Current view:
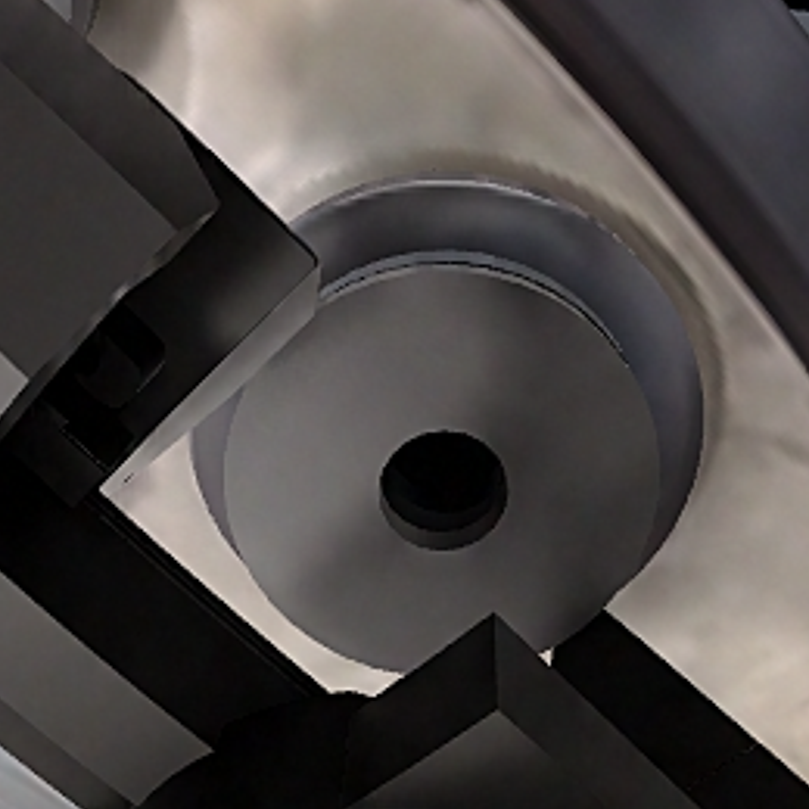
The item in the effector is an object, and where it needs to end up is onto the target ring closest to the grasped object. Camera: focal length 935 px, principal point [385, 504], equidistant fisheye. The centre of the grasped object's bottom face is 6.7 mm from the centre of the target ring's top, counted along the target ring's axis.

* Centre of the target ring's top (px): [445, 460]
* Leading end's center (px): [442, 475]
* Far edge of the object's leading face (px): [440, 655]
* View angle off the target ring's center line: 26.8°
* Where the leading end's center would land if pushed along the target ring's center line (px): [442, 458]
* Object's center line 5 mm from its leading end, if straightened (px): [441, 489]
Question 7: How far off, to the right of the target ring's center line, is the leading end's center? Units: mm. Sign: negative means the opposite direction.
-0.5
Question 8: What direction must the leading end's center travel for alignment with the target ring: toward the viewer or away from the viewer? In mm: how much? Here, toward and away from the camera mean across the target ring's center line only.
Away, 0.4 mm
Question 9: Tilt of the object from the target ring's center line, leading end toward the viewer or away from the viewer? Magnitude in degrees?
Away, 6.1°
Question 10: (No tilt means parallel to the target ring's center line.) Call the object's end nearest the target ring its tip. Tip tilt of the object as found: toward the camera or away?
As found, the tip is tilted 6.1° away from the camera.
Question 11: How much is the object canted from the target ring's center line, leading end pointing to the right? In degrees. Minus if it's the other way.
-2.3
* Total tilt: 6.5°
